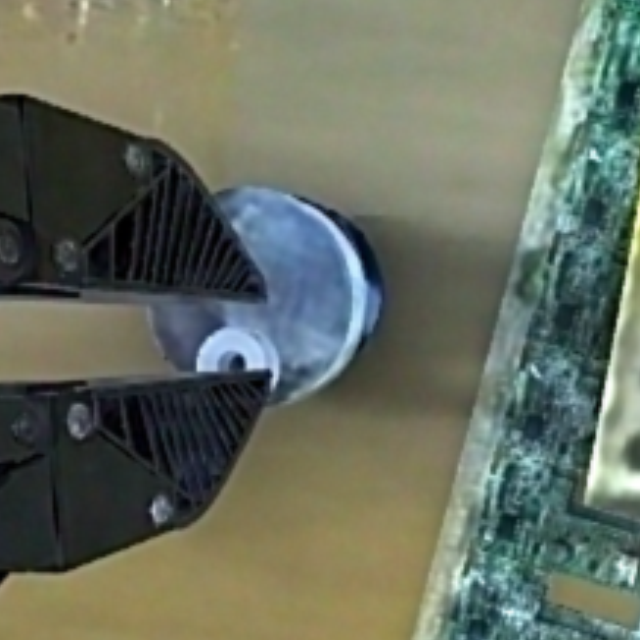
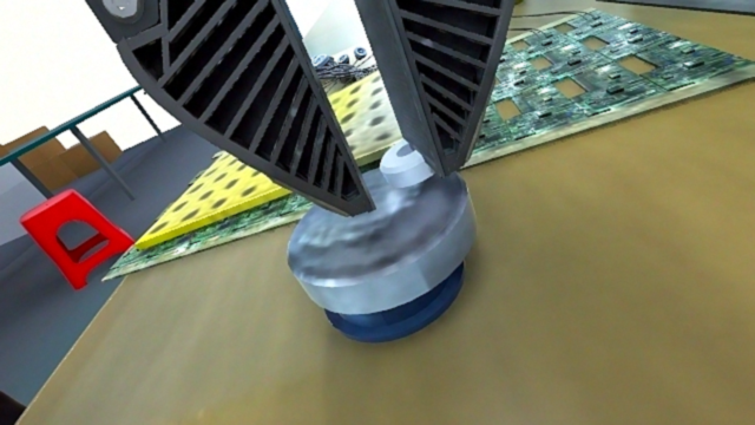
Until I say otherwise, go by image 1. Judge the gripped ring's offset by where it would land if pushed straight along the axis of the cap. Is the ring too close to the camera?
Yes.
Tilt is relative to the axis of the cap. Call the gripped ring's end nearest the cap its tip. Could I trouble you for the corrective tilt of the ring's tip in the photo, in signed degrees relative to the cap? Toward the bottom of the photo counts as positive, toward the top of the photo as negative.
-6°
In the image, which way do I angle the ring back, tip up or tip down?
Tip up
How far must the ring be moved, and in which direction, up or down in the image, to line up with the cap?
14.4 mm up
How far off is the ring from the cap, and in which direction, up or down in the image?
14.4 mm down
